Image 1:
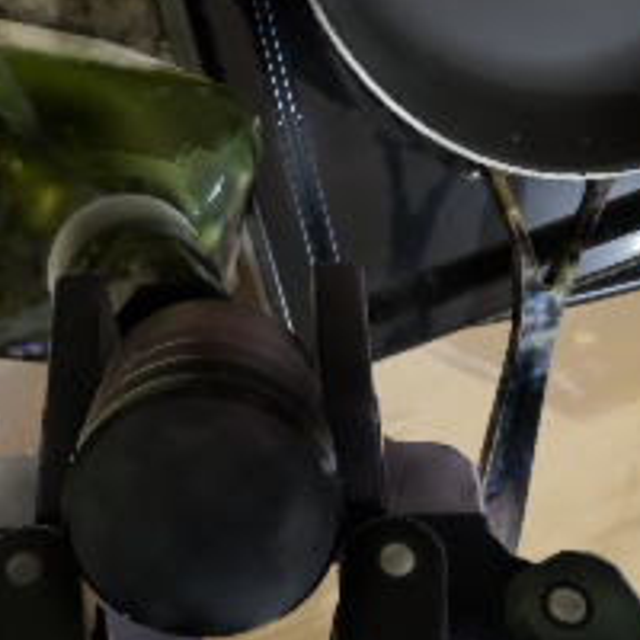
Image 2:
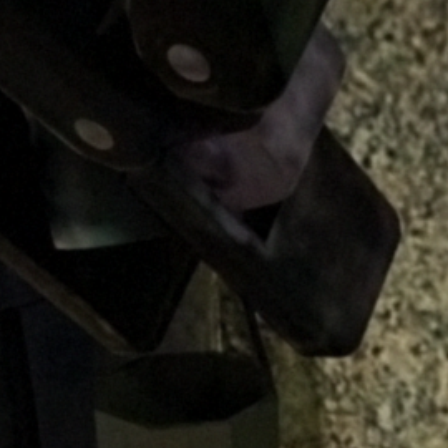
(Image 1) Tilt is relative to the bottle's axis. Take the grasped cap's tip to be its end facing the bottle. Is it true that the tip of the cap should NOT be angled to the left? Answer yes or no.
no
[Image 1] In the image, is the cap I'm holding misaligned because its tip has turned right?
Yes
